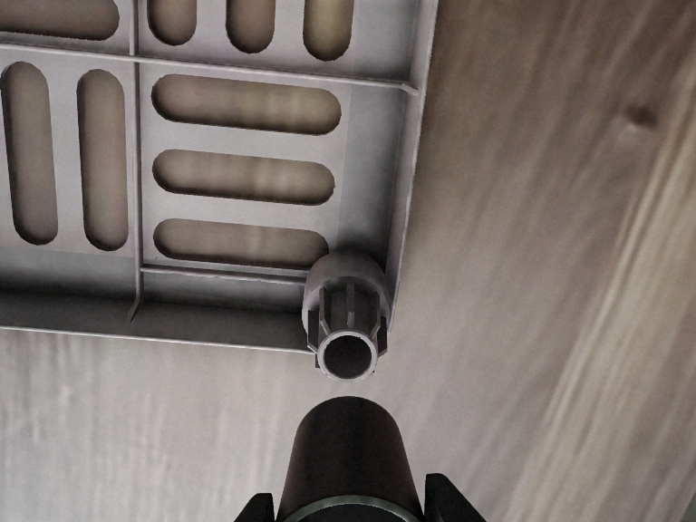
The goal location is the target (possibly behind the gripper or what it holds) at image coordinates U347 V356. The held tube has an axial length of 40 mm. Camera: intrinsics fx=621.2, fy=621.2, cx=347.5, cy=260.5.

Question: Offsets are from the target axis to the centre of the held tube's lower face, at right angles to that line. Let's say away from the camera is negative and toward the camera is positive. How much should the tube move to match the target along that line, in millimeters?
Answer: +10.1 mm

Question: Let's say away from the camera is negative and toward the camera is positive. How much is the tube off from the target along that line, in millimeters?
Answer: -10.1 mm

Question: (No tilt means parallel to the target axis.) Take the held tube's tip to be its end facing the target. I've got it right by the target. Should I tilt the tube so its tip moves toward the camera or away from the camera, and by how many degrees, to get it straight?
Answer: Tip toward the camera, 8°
